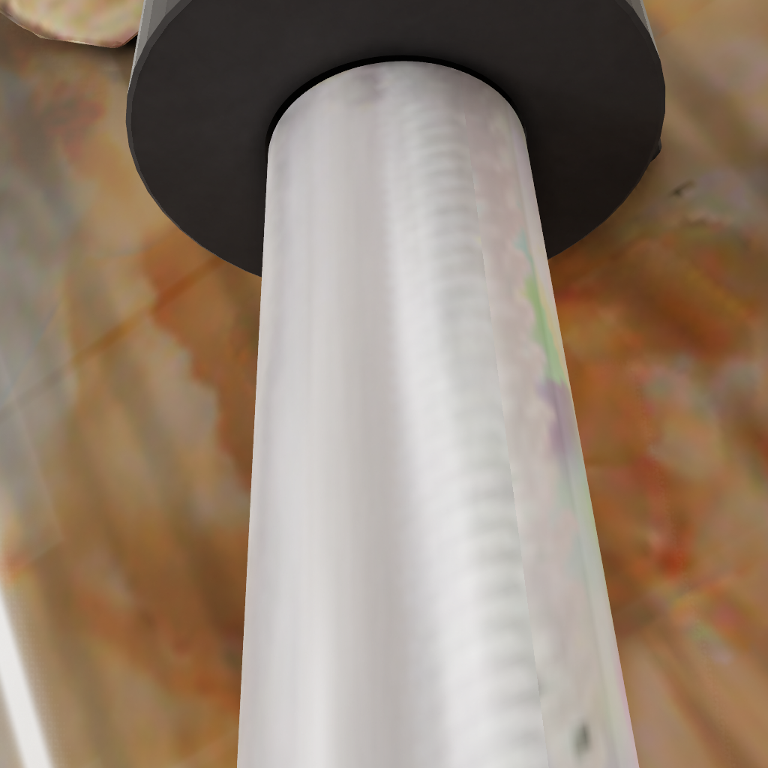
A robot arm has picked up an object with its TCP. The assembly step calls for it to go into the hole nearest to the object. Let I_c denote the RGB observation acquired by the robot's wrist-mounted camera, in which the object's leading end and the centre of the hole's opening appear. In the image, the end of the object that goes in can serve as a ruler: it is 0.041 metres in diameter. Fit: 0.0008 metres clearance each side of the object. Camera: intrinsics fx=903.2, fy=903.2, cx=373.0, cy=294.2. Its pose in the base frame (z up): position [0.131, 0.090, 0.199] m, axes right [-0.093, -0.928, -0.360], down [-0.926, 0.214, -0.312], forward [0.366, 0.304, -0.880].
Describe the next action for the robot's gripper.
Move the object 1.9 mm farther from the camera. Then push it straight in.
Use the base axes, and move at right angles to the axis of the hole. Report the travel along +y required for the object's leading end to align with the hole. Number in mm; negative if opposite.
0.8
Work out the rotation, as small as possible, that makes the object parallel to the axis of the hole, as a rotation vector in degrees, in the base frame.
[0, -1, -1]
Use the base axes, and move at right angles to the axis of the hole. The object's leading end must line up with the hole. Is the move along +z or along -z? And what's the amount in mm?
-z, 1.7 mm
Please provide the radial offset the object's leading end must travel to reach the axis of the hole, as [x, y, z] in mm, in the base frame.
[-0.4, 0.8, -1.7]
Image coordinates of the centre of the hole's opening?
(395, 156)
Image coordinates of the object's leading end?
(396, 157)
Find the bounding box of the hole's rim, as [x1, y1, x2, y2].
[264, 55, 526, 235]
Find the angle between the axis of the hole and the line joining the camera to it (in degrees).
48 degrees
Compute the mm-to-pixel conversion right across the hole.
6.1
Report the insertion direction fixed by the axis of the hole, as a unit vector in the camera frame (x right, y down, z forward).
[-0.03, -0.83, 0.56]
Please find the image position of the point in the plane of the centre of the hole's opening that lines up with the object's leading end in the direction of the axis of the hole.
(396, 148)
